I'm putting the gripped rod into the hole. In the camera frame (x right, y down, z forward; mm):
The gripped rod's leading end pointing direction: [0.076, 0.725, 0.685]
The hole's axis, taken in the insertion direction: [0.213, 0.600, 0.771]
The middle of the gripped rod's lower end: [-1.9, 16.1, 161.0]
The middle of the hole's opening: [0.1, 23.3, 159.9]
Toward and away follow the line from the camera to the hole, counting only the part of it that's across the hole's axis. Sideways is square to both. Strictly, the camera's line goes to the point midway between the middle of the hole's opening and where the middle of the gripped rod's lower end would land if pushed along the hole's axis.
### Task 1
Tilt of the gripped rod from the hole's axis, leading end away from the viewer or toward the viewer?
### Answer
Toward
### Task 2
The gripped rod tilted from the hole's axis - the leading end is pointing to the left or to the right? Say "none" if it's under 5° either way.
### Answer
Left
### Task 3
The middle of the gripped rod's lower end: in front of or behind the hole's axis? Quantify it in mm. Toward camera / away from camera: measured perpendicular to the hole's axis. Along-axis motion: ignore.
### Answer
6.4 mm behind
